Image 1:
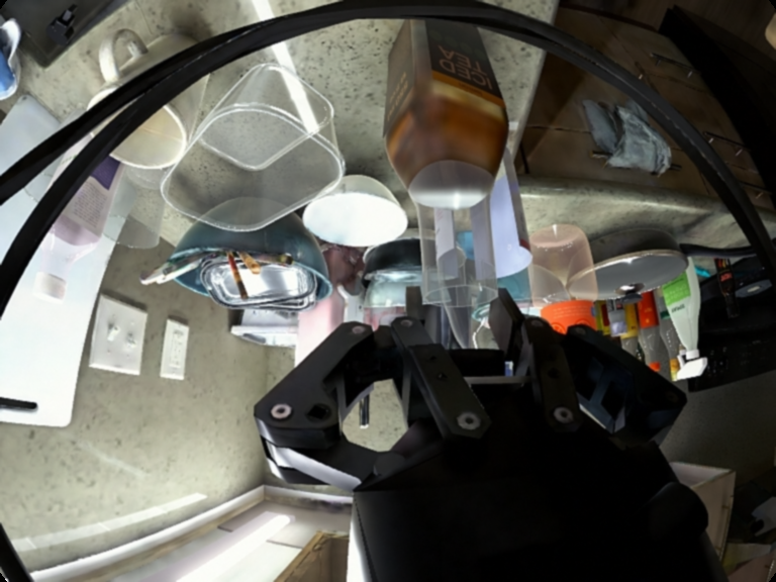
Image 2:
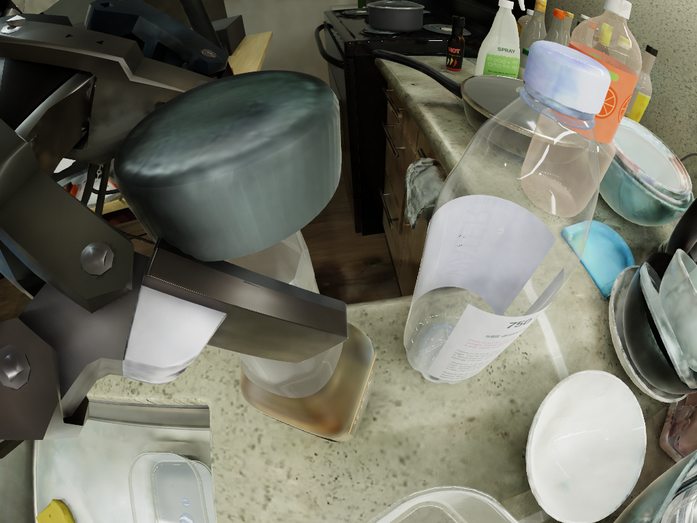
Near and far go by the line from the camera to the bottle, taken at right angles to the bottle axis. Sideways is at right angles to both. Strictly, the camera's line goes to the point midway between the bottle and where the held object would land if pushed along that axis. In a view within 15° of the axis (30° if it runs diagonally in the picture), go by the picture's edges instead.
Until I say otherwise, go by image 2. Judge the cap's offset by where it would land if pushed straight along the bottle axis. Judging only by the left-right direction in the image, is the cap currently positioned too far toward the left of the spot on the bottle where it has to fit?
No
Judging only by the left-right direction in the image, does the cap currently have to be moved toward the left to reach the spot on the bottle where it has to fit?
Yes
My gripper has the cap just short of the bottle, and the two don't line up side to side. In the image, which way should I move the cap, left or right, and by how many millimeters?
Left, 7 mm
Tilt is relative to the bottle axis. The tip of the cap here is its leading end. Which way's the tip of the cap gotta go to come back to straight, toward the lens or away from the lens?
Toward
